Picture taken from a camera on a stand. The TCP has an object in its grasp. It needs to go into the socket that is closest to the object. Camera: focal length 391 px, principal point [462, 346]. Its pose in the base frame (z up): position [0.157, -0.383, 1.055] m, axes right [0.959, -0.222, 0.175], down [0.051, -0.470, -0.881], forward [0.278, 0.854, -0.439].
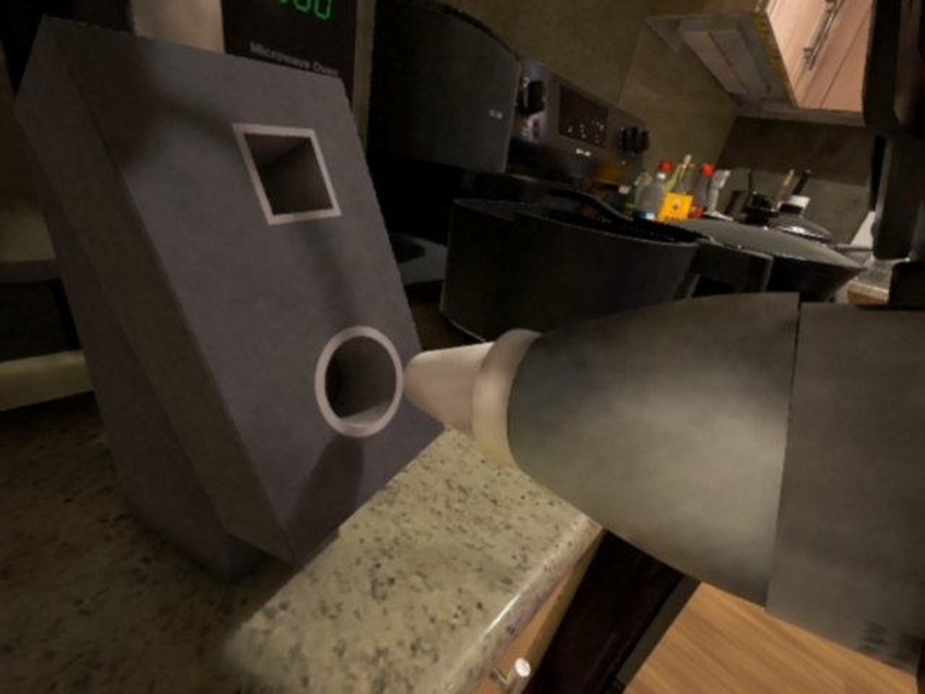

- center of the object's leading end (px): [418, 378]
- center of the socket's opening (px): [364, 381]
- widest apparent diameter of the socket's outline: 91 px
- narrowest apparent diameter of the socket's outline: 72 px
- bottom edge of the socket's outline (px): [363, 426]
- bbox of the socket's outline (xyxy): [324, 335, 396, 427]
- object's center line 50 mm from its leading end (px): [555, 405]
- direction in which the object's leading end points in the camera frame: [-0.76, -0.09, 0.64]
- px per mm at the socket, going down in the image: 2.8
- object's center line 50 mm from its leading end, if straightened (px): [561, 377]
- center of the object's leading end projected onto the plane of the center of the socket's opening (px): [369, 378]
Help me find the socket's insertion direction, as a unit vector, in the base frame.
[-0.61, 0.66, -0.44]
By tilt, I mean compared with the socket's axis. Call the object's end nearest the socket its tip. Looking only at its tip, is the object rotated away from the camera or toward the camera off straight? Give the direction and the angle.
Away from the camera, 4°
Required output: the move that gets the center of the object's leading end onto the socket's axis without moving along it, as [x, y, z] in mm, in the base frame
[-2.1, -1.9, 0.1]
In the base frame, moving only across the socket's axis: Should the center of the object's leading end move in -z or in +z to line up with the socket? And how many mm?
0 mm
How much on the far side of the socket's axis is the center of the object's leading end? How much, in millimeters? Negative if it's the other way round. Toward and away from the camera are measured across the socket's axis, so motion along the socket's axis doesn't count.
+3
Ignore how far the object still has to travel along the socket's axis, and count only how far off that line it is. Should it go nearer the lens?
Yes
